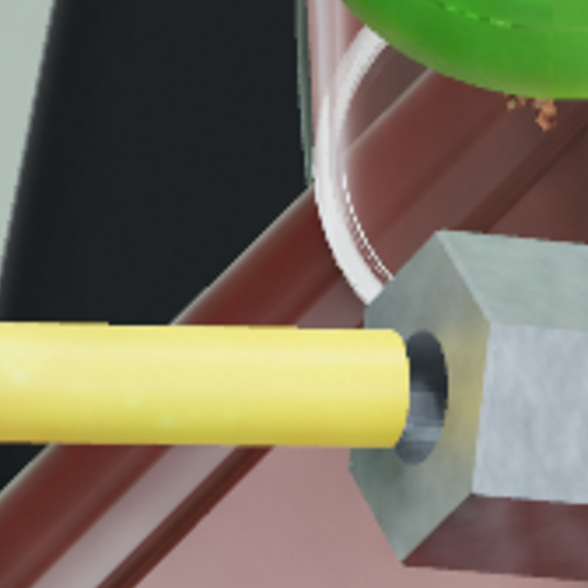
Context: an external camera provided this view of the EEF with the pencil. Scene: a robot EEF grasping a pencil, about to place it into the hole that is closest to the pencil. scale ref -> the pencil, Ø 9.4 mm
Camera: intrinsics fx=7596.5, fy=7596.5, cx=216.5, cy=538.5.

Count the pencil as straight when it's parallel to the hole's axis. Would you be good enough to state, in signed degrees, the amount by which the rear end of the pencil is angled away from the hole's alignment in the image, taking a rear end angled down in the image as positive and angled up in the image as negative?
+4°
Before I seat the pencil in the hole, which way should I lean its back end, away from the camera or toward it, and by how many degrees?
Toward the camera, by 6 degrees.
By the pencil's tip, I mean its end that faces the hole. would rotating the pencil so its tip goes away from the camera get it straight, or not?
yes
